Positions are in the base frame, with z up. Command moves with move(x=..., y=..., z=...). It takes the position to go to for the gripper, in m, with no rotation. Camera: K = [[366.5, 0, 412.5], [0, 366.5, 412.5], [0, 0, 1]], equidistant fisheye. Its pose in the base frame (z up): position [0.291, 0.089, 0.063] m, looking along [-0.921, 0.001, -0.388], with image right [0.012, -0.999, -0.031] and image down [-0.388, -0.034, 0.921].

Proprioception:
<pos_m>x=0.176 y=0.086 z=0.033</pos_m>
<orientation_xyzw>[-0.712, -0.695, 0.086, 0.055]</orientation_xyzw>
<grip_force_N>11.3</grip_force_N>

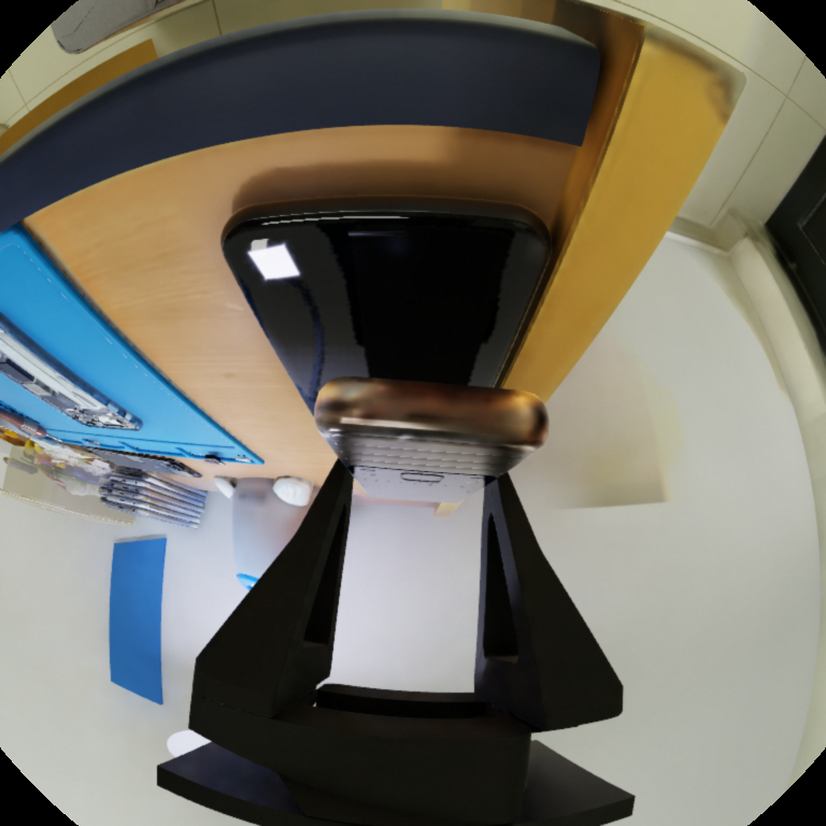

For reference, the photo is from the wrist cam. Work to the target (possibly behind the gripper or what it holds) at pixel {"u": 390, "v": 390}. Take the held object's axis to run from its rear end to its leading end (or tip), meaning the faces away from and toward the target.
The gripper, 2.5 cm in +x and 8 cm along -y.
move(x=0.201, y=0.006, z=0.033)
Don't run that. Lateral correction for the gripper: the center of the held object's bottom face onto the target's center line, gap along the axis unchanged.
move(x=0.176, y=0.097, z=0.033)
